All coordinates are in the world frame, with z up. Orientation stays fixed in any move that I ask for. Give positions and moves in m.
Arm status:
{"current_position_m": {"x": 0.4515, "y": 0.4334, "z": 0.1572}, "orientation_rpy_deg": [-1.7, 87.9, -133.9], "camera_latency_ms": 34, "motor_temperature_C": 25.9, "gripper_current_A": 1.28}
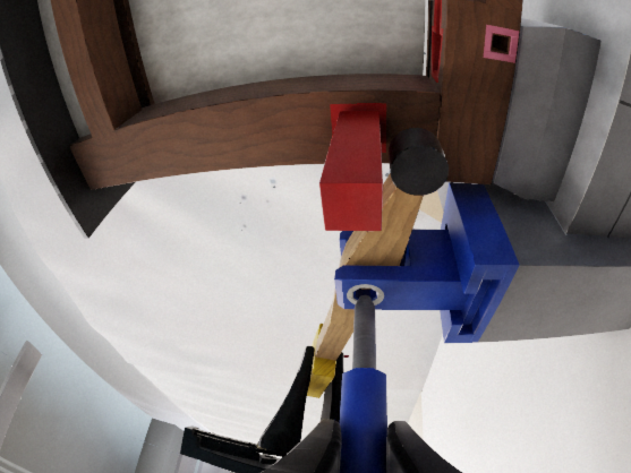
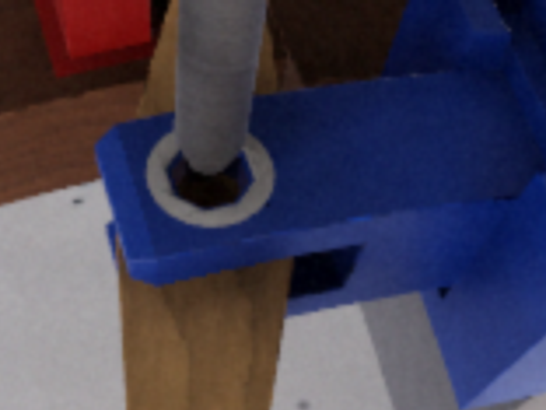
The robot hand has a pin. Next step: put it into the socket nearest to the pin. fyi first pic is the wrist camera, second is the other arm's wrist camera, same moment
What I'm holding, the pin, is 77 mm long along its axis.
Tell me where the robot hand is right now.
{"x": 0.4515, "y": 0.4334, "z": 0.1572}

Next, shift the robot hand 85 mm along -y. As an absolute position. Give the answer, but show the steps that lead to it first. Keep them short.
Now at {"x": 0.4515, "y": 0.4334, "z": 0.1572}
Move by {"x": 0.0000, "y": -0.0850, "z": 0.0000}
x: 0.4515 + 0.0000 = 0.4515
y: 0.4334 - 0.0850 = 0.3484
z: 0.1572 + 0.0000 = 0.1572
Final answer: {"x": 0.4515, "y": 0.3484, "z": 0.1572}
